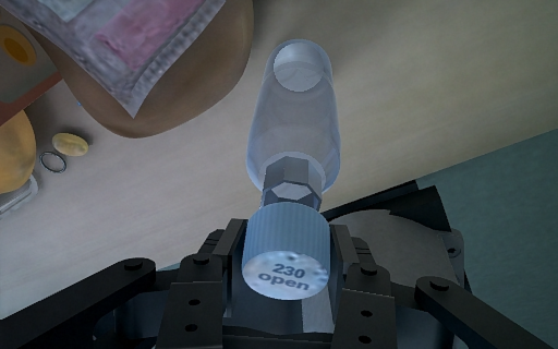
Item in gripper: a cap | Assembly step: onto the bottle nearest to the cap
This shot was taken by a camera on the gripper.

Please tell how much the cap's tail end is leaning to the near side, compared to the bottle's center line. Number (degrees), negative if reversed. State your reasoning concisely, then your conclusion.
If it were straight, the cap would be seen about 44° from end-on
It's seen about 50° from end-on
Its tail end leans 50 - 44 = 6° to the far side, so its leading end points to the near side
Answer: -6
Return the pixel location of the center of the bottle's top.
(290, 204)
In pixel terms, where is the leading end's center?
(288, 230)
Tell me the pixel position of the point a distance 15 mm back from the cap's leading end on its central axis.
(286, 260)
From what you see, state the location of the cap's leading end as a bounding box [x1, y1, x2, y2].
[247, 200, 330, 255]
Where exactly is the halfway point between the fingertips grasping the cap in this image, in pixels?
(287, 250)
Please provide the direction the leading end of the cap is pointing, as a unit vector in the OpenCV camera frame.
[0.07, -0.66, 0.75]
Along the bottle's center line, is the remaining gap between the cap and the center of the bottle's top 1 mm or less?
no
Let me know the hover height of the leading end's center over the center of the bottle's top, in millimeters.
18.1
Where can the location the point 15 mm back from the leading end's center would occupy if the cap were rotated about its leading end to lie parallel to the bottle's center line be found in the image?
(286, 258)
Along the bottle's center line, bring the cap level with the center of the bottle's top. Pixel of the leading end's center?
(290, 201)
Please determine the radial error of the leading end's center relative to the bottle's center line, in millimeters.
2.0
